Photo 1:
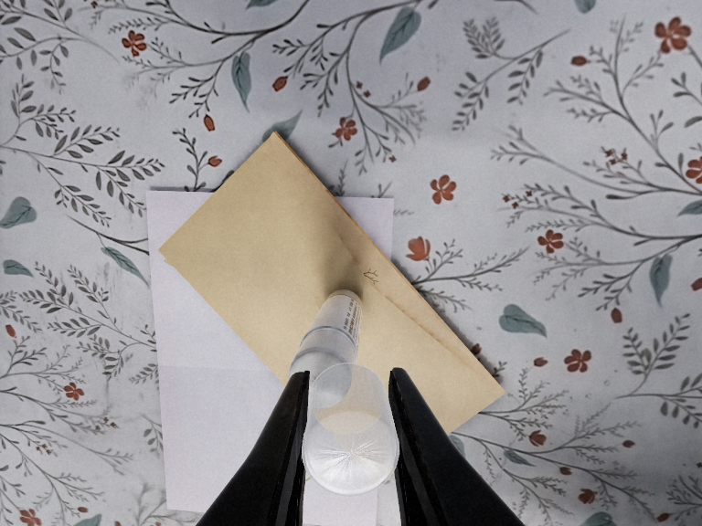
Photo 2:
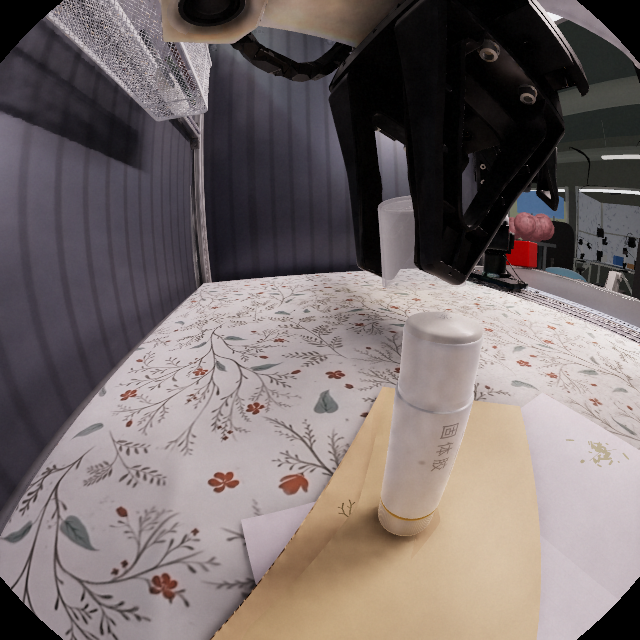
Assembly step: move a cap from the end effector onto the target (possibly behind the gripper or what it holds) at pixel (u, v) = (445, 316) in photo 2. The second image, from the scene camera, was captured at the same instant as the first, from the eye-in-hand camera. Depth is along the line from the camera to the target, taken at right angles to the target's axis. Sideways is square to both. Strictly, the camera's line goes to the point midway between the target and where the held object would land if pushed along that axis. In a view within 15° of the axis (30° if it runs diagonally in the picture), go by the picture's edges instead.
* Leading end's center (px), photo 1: [348, 399]
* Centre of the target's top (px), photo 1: [318, 382]
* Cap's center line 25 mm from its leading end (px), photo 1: [351, 454]
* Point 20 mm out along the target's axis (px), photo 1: [305, 418]
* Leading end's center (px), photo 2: [424, 284]
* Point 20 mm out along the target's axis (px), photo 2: [449, 244]
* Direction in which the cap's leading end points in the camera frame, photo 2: [0.09, 0.97, 0.21]
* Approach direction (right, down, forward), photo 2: [0.03, 0.95, 0.31]
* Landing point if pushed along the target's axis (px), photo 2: [422, 306]
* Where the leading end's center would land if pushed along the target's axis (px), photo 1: [349, 388]
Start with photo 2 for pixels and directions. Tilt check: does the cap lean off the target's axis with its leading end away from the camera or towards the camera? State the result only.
Towards
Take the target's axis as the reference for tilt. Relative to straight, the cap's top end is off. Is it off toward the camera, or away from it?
away
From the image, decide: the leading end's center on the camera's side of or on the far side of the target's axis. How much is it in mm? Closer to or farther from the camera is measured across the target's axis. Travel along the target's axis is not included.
Far side, 9 mm
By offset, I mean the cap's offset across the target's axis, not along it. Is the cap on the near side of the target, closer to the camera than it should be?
No
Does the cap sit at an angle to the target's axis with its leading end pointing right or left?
Right
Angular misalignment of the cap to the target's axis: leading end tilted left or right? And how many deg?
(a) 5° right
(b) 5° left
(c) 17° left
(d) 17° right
a
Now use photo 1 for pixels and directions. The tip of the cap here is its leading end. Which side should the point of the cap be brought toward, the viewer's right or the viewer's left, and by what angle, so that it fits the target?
The viewer's right, 6°
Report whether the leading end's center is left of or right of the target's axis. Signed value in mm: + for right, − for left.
11
